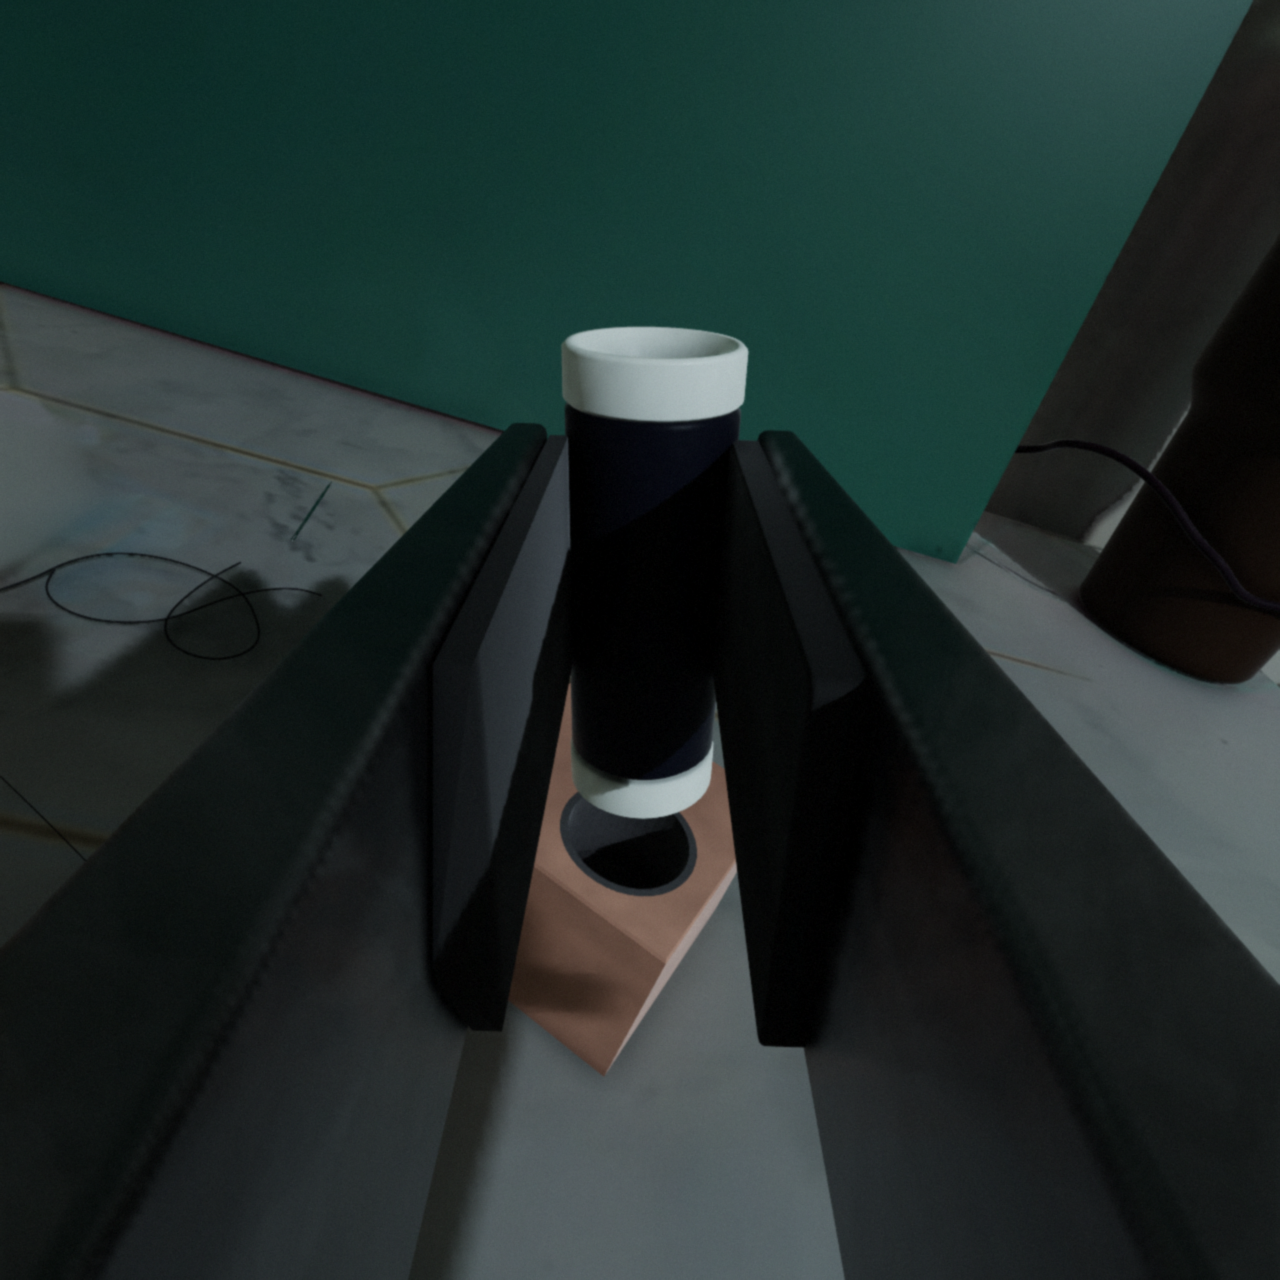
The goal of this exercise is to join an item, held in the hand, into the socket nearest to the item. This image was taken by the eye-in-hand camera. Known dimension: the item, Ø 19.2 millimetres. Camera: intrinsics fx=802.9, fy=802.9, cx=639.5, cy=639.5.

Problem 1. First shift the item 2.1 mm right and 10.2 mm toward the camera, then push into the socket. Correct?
No. That move goes the wrong way. Swing the item's tail end 16° right, pivoting on its lower end. Move the item 2.1 mm right and 10.2 mm away from the camera. Then slide it straight in.
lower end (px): (641, 772)
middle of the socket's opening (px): (629, 835)
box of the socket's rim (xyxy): [568, 788, 689, 888]
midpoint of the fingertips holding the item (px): (648, 558)
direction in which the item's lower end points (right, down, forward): [-0.02, 0.86, 0.50]
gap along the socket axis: 22.6 mm
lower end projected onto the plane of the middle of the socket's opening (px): (597, 874)
